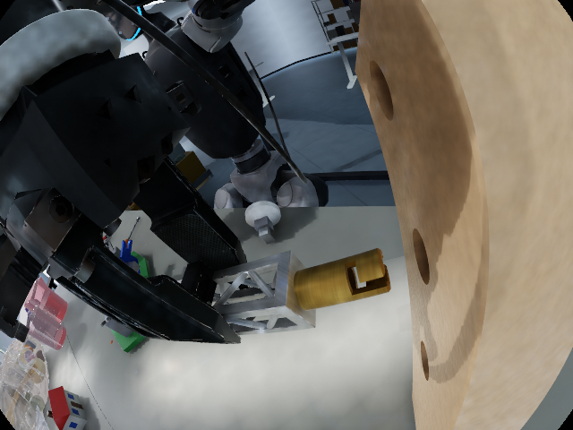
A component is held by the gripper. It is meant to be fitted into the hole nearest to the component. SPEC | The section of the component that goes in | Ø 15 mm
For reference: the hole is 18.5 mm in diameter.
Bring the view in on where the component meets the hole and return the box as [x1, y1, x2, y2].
[210, 110, 500, 400]
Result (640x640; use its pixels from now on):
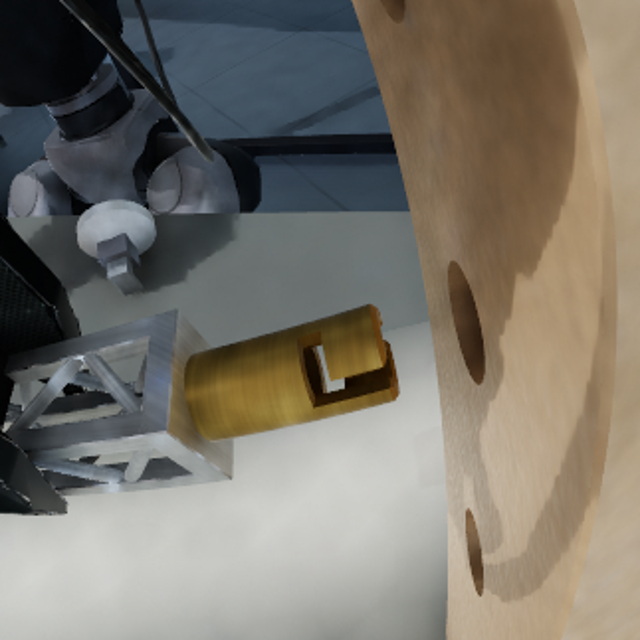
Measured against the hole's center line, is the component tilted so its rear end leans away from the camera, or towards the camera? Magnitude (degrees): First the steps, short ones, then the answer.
Leading end at (388, 350)
50 mm back along its center line: (106, 416)
If it were straight, that would be at (85, 405)
The difference has a component of 17.0 px away from the camera
At about 2.74 px/mm, that's 17.0 / 2.74 = 6.2 mm
Its rear end leans asin(6.2 / 50) = 7° that way, so its leading end points towards the camera
So: Away, 7°
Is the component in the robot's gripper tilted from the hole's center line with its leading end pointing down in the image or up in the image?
Up
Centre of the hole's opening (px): (465, 322)
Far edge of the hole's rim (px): (454, 326)
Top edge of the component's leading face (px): (375, 301)
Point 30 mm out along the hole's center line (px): (267, 369)
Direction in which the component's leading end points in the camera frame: [0.86, -0.32, -0.39]
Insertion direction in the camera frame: [0.92, -0.25, -0.30]
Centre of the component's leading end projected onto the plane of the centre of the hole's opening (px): (465, 330)
